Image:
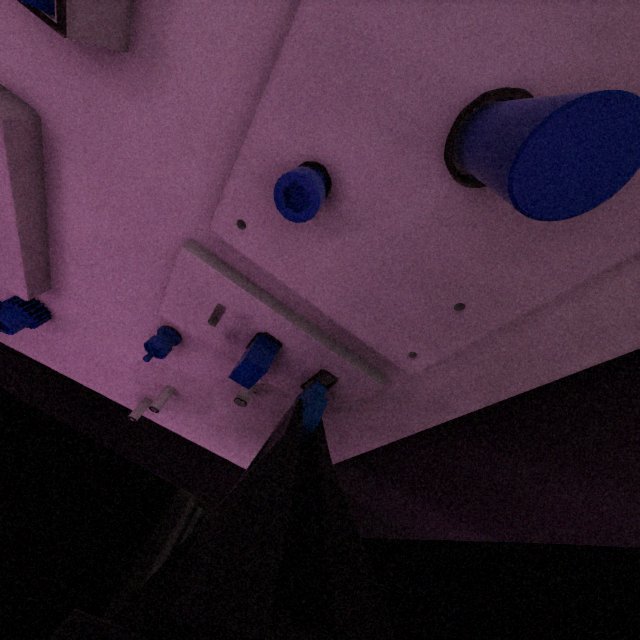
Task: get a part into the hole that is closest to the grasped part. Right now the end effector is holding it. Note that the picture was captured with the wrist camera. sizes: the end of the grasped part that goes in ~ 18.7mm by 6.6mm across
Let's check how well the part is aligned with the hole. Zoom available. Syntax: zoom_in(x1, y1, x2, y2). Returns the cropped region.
zoom_in(250, 350, 350, 450)
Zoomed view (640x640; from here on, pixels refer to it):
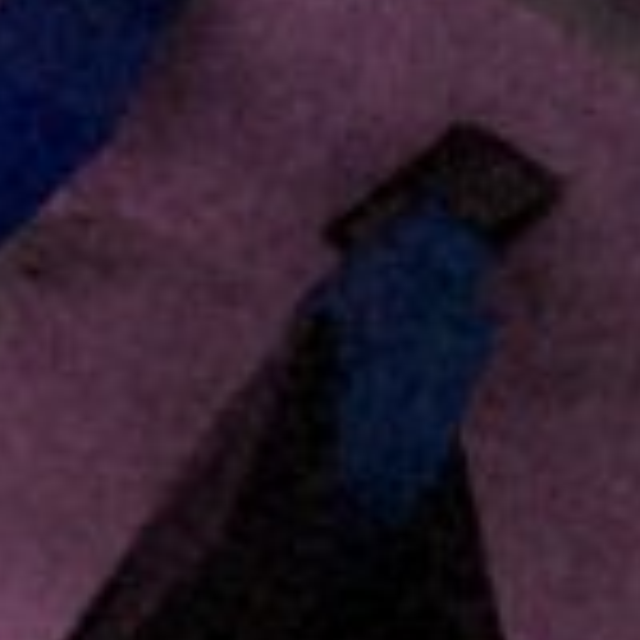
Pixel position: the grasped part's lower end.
[392, 264]
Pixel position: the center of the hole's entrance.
[440, 214]
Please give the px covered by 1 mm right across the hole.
11.6
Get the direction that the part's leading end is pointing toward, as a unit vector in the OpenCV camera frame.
[0.17, -0.50, 0.85]
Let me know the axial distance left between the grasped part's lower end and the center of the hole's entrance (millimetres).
5.2 mm
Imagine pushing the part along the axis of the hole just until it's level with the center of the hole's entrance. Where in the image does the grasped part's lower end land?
[407, 216]
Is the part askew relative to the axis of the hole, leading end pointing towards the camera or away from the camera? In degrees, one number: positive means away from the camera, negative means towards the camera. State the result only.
8
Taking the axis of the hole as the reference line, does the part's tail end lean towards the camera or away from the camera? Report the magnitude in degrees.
Towards, 8°
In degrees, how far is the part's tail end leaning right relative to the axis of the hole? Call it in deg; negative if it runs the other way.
1
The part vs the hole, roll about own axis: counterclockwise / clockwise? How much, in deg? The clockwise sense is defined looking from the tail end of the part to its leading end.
Clockwise, 2°
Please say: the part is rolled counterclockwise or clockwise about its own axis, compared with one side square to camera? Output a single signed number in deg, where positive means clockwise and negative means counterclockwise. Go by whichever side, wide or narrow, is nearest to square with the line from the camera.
28
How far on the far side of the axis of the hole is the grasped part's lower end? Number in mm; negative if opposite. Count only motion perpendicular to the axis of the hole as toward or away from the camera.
1.6
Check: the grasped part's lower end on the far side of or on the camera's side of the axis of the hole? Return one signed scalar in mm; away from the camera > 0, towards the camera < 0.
1.6
